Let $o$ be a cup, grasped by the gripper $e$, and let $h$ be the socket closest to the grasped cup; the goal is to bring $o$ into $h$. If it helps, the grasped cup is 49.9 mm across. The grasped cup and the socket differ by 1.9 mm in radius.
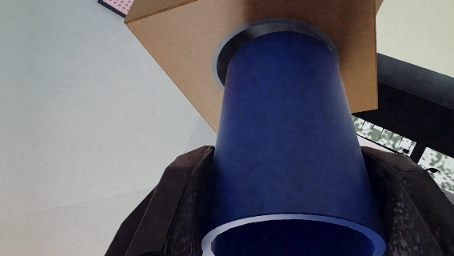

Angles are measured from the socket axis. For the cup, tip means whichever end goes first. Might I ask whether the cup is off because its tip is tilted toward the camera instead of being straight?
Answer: No
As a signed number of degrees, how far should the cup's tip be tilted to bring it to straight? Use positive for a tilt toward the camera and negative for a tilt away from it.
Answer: +7°
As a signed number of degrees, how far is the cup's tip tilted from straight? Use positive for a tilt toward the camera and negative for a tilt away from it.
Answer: -7°
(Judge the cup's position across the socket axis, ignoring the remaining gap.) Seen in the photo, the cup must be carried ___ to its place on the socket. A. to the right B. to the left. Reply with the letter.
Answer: B
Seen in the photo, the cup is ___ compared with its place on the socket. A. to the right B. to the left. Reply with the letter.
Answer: A
